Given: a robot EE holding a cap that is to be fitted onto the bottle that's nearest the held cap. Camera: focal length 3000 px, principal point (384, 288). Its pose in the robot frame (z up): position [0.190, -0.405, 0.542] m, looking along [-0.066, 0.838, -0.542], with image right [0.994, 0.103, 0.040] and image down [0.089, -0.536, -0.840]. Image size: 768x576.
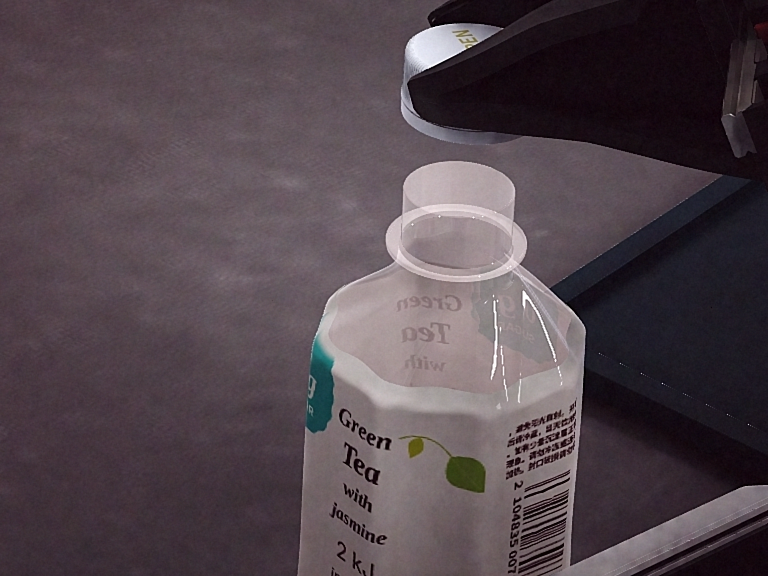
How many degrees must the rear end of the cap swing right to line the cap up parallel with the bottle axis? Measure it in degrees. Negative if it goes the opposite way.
-1

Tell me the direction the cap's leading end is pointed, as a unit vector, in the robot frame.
[-0.02, -0.05, -1.00]

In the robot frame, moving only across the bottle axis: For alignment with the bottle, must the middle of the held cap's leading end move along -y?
Yes

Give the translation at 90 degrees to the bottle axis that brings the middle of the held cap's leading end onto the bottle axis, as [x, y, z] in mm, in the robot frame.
[-0.9, -6.9, 0.0]

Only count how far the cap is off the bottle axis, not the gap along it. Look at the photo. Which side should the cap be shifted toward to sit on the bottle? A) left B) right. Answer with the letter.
A

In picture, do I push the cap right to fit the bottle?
No

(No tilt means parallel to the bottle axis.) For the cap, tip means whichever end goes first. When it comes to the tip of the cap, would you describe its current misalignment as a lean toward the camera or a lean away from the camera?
Toward

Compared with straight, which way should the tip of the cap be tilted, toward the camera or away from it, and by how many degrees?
Away from the camera, 3°

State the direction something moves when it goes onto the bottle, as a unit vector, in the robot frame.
[0.00, 0.00, -1.00]

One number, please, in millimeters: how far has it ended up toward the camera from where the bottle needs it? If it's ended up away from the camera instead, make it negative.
-7 mm

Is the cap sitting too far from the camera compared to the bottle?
Yes

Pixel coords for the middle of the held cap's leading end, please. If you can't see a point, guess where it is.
(469, 113)

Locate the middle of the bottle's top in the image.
(459, 188)

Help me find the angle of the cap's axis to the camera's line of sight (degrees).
64

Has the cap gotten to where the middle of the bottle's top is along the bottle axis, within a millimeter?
No

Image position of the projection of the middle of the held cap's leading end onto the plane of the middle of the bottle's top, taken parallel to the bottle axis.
(466, 172)
